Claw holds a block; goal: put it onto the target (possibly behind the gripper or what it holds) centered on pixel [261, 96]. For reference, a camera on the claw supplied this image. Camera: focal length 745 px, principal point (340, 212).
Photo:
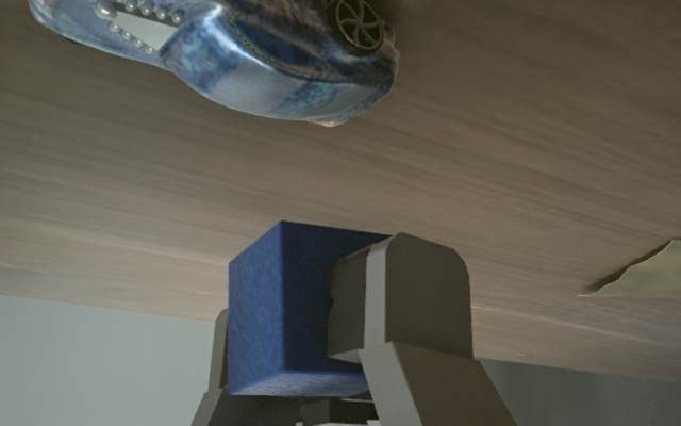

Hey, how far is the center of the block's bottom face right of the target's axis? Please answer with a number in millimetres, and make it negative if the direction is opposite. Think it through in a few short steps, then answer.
Leading end at (315, 249), target at (261, 96)
Gap along the axis ≈ 34.3 mm
Pushed straight on, it lands at (312, 87)
Its miss has a component of 50.4 px right
Scale that way ≈ 4.94 px/mm
Offset = 50.4 / 4.94 = 10.2 mm
Final answer: 10.2

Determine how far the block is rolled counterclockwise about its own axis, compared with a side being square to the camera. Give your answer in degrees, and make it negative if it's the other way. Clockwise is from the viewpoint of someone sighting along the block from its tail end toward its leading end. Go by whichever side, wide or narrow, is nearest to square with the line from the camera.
-27

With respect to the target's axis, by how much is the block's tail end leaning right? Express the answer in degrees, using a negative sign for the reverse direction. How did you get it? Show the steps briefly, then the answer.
Leading end at (315, 249)
20 mm back along its center line: (319, 358)
If it were straight, that would be at (317, 358)
The difference has a component of 1.8 px right
At about 5.72 px/mm, that's 1.8 / 5.72 = 0.3 mm
Its tail end leans asin(0.3 / 20) = 1° that way, so its leading end points left
Final answer: 1

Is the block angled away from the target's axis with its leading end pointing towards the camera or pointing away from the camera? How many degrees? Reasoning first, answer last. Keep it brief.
Leading end at (315, 249)
20 mm back along its center line: (319, 358)
If it were straight, that would be at (317, 358)
The difference has a component of 0.3 px away from the camera
At about 1.09 px/mm, that's 0.3 / 1.09 = 0.3 mm
Its tail end leans asin(0.3 / 20) = 1° that way, so its leading end points towards the camera
Final answer: towards, 1°

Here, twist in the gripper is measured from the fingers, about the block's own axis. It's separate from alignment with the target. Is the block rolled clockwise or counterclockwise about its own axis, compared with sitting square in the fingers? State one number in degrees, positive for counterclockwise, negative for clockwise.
10

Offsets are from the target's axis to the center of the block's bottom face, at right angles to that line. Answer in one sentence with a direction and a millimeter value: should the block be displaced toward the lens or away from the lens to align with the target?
It should be displaced 3.5 mm away from the lens.

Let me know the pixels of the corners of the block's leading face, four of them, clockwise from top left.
(227, 261), (280, 218), (408, 236), (342, 273)

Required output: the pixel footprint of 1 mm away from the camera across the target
2.5

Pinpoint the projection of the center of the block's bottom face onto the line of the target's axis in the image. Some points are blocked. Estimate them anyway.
(260, 255)
